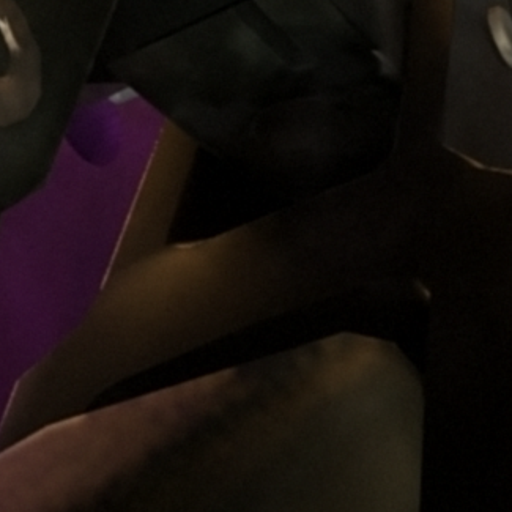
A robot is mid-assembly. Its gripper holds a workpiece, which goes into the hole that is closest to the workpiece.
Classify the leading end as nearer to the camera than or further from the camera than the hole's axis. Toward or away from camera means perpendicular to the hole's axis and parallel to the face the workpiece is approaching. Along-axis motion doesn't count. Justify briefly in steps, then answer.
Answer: Leading end at [109, 95], hole at [85, 107]
Gap along the axis ≈ 1.8 mm
Pushed straight in, it lands at [95, 101]
Its miss has a component of 12.1 px further from the camera
Scale that way ≈ 4.31 px/mm
Offset = 12.1 / 4.31 = 2.8 mm
So: further

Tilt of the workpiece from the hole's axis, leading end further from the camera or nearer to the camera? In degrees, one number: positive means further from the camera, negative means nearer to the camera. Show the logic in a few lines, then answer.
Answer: If it were straight, the workpiece would be seen about 63° from end-on
It's seen about 57° from end-on
Its rear end leans 63 - 57 = 6° nearer to the camera, so its leading end points further from the camera
So: +6

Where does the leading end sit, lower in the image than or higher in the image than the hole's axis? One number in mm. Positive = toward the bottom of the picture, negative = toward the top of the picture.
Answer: -0.1

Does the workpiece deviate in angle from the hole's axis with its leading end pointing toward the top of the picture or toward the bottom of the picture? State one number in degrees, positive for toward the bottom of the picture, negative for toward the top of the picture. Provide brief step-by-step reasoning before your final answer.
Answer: Leading end at [109, 95]
10 mm back along its center line: [179, 64]
If it were straight, that would be at [182, 61]
The difference has a component of 1.3 px toward the bottom of the picture
At about 8.88 px/mm, that's 1.3 / 8.88 = 0.1 mm
Its rear end leans asin(0.1 / 10) = 1° that way, so its leading end points toward the top of the picture
So: -1
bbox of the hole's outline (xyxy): [47, 50, 121, 166]
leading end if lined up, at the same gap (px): [99, 101]
